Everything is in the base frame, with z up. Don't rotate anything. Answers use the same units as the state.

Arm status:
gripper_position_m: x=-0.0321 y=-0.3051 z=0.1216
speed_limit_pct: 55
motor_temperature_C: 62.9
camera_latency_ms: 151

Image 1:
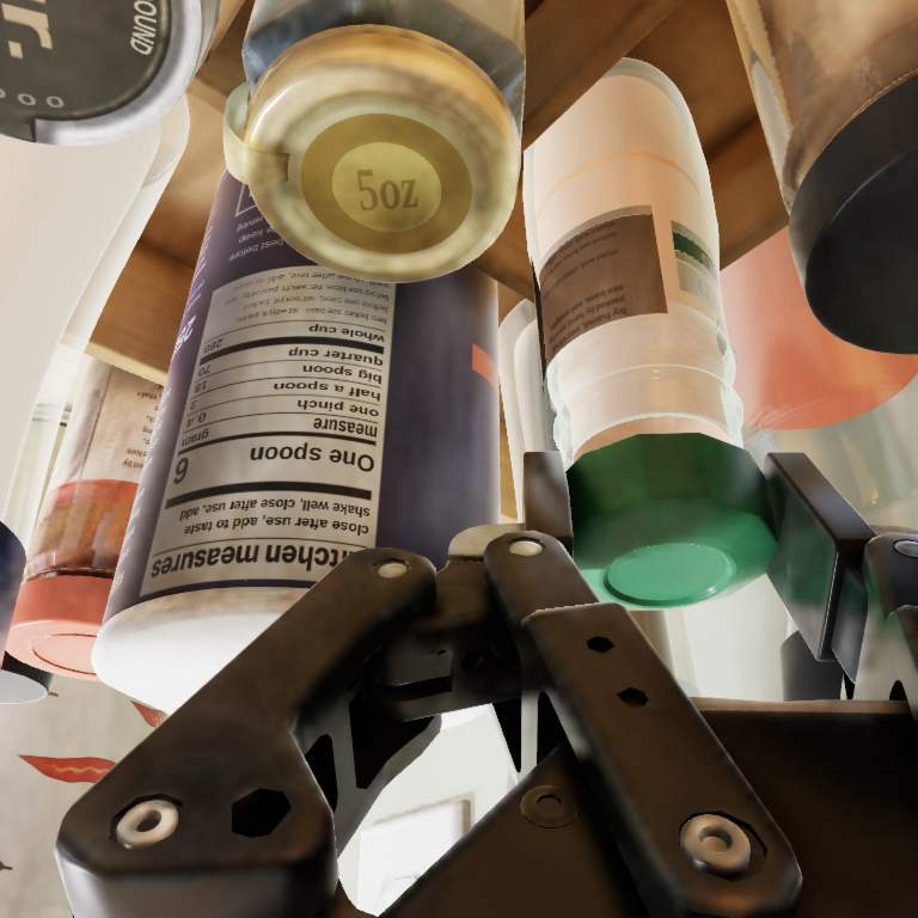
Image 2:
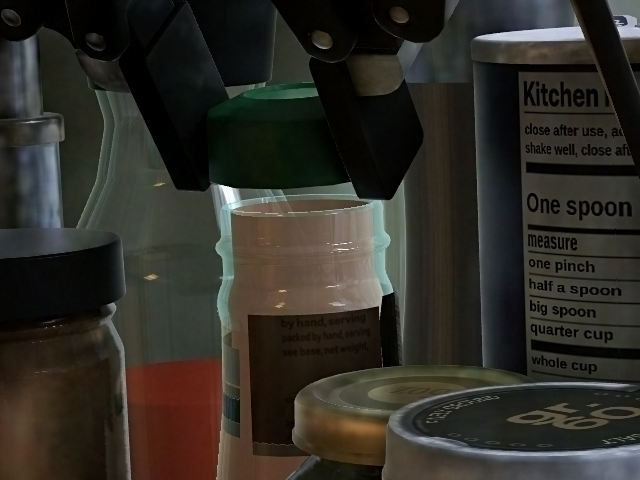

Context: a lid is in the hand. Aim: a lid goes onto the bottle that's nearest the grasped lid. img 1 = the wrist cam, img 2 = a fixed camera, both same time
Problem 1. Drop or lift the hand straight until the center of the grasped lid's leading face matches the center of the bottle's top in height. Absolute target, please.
x=-0.0321 y=-0.3051 z=0.1149
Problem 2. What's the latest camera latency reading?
151 ms
